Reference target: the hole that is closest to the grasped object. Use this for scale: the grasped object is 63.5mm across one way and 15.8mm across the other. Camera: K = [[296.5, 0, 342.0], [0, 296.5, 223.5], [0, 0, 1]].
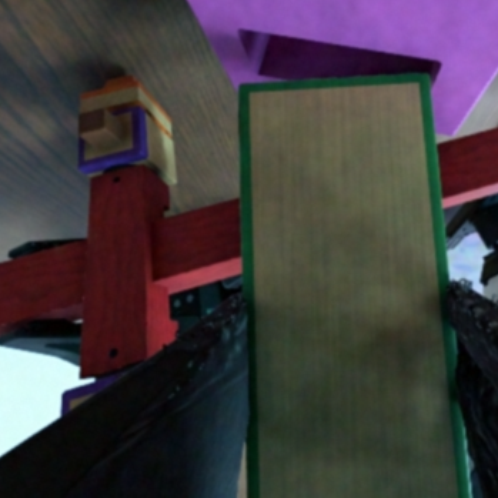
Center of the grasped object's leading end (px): (334, 89)
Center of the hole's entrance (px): (338, 68)
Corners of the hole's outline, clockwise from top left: (235, 27), (443, 61), (425, 103), (254, 74)
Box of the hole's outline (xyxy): [235, 27, 443, 103]
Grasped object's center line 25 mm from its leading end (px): (338, 157)
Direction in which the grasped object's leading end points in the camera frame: [-0.06, -0.99, 0.11]
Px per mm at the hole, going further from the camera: 2.0
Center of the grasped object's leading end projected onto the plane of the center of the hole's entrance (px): (339, 68)

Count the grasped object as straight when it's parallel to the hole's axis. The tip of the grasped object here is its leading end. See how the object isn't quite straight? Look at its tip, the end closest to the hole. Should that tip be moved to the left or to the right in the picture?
Right

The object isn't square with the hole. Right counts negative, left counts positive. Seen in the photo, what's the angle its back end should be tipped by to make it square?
15.8°

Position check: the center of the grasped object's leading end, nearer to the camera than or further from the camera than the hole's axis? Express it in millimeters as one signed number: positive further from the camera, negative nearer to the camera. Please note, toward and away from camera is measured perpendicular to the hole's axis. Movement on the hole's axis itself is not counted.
0

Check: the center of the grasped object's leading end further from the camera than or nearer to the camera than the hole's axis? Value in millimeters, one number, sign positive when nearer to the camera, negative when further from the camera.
0

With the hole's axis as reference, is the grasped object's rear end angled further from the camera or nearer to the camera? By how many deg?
3.9° further

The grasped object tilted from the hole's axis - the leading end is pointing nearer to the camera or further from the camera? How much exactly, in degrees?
3.9° nearer
